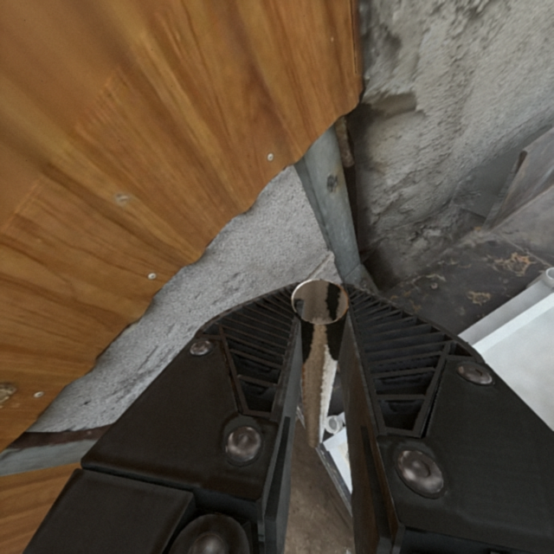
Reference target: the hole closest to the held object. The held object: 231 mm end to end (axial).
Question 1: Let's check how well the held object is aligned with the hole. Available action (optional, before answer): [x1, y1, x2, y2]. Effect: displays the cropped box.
[270, 400, 370, 500]
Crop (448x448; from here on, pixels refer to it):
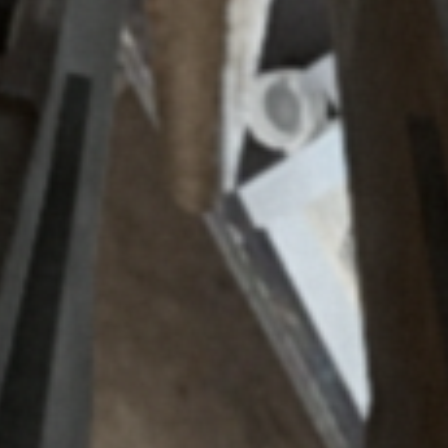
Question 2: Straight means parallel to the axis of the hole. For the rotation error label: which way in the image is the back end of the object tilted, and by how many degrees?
Right, 13°
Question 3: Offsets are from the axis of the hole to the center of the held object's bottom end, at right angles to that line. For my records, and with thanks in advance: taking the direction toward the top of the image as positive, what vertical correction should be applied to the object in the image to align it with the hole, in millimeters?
+6 mm
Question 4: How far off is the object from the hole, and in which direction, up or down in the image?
6 mm down
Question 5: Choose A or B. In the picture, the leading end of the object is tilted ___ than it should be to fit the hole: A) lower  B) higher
A
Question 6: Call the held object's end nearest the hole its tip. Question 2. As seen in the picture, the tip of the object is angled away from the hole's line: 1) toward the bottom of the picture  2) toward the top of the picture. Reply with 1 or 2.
1
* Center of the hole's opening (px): (275, 109)
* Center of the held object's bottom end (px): (198, 170)
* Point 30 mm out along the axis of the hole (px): (260, 115)
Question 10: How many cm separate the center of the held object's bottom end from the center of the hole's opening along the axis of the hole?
Can't tell exactly when looking along the axis: about 10.7 to 14.8 cm. A side view would help.
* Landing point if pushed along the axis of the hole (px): (276, 133)
